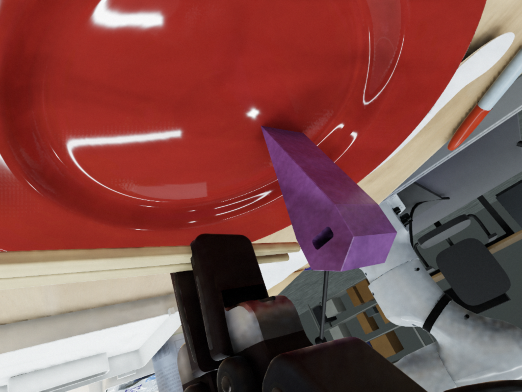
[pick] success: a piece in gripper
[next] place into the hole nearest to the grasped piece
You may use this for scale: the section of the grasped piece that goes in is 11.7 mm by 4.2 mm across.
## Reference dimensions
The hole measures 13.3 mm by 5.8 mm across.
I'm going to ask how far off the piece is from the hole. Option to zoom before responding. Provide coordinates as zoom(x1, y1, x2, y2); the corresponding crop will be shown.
zoom(240, 200, 360, 320)
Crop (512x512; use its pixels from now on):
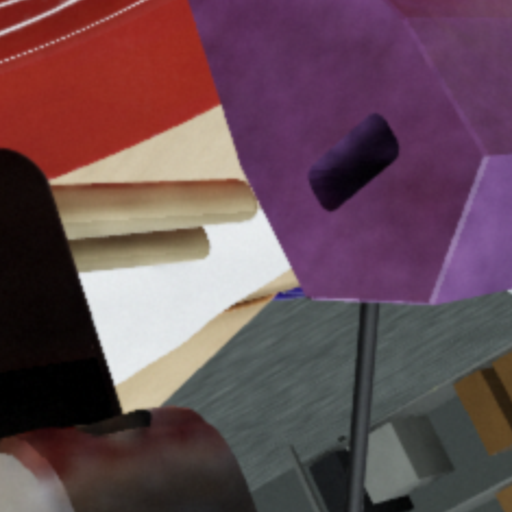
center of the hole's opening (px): x=352, y=163
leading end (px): x=220, y=220
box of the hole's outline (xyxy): [308, 113, 398, 211]
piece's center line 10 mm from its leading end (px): x=148, y=225
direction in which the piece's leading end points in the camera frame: [0.75, 0.06, 0.65]
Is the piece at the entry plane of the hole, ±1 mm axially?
no
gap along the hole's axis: 18.7 mm
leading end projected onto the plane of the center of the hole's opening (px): x=341, y=205
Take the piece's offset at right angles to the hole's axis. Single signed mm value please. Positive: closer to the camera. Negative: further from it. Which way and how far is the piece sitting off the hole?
-2.3
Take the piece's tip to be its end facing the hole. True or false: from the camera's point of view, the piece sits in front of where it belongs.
False
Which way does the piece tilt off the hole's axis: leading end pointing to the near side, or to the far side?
far side
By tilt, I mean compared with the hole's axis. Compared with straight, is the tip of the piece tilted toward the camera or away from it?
The tip is tilted 2° away from the camera.
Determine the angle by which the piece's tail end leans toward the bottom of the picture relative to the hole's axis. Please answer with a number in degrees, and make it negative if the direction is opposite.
-2
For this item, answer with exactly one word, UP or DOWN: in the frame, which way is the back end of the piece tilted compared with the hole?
UP
